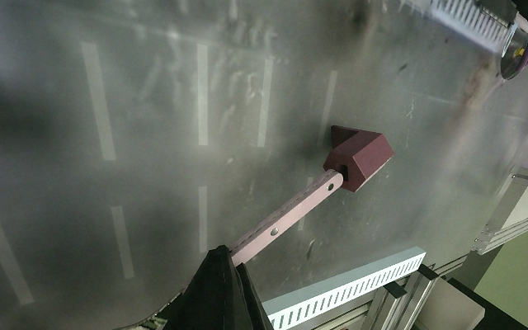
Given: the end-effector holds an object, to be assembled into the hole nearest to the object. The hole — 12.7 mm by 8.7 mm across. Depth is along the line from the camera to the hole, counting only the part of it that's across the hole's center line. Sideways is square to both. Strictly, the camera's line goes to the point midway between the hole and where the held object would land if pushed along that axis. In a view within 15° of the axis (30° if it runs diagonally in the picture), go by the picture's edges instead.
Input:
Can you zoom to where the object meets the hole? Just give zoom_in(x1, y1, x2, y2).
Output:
zoom_in(270, 120, 370, 220)
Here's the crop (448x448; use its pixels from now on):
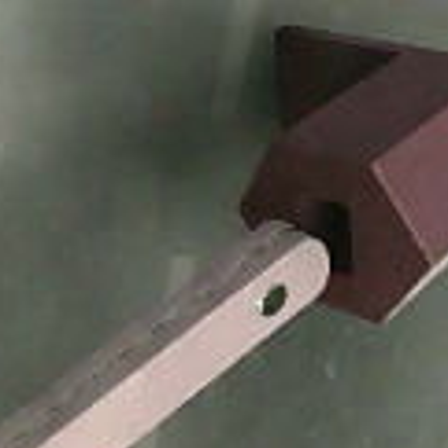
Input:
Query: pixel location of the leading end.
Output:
x=309, y=244
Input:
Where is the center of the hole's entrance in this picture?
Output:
x=324, y=234
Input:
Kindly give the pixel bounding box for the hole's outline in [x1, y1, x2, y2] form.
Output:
[294, 192, 353, 277]
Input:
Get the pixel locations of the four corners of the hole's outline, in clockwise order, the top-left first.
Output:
x=294, y=192, x=348, y=205, x=353, y=277, x=301, y=260
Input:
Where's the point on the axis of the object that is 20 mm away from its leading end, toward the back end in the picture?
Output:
x=209, y=323
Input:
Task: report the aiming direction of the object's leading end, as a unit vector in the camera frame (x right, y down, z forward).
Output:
[0.80, -0.57, 0.17]
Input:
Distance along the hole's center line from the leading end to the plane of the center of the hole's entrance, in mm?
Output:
3.5 mm
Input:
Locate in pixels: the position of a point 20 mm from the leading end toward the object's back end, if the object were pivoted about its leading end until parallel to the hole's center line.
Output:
x=222, y=313
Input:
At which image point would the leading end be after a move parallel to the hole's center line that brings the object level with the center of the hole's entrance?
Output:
x=323, y=233
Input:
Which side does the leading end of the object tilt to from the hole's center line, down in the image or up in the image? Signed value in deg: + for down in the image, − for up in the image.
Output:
0
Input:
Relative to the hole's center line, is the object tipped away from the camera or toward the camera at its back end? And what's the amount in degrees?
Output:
15° away
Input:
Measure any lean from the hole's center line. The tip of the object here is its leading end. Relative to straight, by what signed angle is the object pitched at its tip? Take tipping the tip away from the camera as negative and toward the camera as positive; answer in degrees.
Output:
+15°
